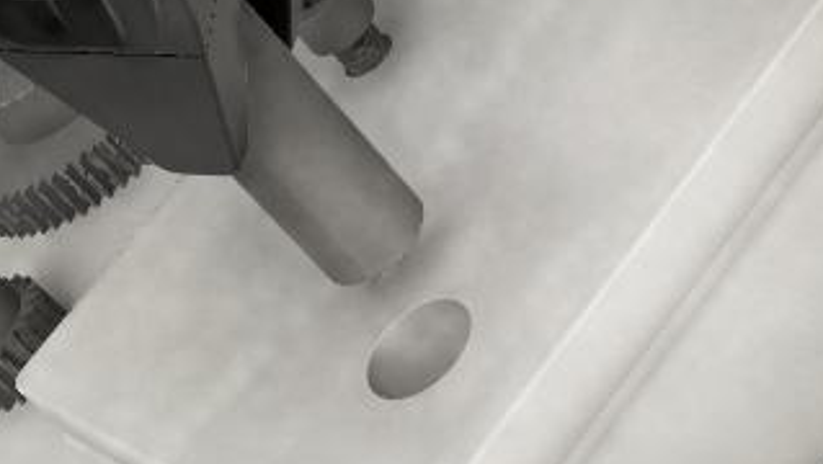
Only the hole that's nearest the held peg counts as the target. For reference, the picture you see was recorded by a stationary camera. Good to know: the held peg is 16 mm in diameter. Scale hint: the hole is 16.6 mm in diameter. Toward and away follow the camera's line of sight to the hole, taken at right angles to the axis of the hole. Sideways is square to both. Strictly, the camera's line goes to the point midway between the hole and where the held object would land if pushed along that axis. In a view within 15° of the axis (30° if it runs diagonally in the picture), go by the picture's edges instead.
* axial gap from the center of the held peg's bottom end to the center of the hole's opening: 16.3 mm
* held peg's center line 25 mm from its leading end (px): (264, 118)
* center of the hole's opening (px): (417, 347)
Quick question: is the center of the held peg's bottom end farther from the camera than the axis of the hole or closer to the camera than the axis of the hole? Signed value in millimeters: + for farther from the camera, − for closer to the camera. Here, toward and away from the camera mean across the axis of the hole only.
1.9
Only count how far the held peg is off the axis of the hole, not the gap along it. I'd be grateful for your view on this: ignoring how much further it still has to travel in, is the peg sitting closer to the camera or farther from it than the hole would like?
farther
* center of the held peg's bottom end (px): (375, 239)
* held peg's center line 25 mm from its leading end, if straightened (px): (262, 116)
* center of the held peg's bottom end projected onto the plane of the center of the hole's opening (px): (443, 313)
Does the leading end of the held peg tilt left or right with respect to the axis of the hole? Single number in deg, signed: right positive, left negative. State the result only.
-0.1
